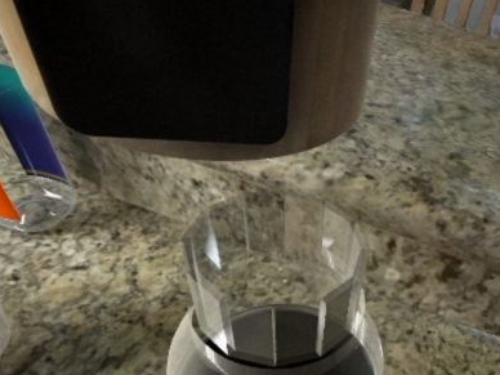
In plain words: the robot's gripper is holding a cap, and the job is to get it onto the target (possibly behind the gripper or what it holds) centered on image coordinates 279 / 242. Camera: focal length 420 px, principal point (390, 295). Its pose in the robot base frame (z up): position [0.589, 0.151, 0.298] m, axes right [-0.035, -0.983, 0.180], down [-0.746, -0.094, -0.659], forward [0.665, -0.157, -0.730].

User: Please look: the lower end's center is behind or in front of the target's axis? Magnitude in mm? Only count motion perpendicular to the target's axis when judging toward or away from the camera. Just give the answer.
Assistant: 2.3 mm in front
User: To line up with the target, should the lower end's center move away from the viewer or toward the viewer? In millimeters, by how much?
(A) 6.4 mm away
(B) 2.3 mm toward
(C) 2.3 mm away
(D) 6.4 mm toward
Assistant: C
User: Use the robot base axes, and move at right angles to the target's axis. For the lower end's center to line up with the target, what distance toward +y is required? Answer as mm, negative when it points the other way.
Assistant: -9.5
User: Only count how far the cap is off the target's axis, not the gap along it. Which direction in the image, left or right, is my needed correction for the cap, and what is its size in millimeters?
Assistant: Right, 10.2 mm
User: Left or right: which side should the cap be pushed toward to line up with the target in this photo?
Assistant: right
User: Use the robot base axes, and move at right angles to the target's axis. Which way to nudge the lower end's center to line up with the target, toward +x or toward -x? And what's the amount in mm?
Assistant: 4.4 mm +x
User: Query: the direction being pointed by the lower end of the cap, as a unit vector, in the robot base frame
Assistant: [0.02, 0.02, -1.00]
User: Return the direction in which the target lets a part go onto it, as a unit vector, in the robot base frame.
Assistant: [0.00, 0.00, -1.00]
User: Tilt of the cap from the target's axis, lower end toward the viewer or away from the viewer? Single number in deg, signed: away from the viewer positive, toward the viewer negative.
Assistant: 1.2
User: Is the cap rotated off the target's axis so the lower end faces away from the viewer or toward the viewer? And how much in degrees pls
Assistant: 1.2° away
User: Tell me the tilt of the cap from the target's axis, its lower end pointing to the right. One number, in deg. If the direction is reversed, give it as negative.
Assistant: -1.0
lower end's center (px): (213, 76)
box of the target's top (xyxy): [182, 190, 368, 311]
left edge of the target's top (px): (180, 245)
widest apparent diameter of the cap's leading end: 341 px
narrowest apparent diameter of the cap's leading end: 144 px
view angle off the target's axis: 48.1°
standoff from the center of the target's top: 38.5 mm
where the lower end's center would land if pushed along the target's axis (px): (234, 250)
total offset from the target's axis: 10.4 mm
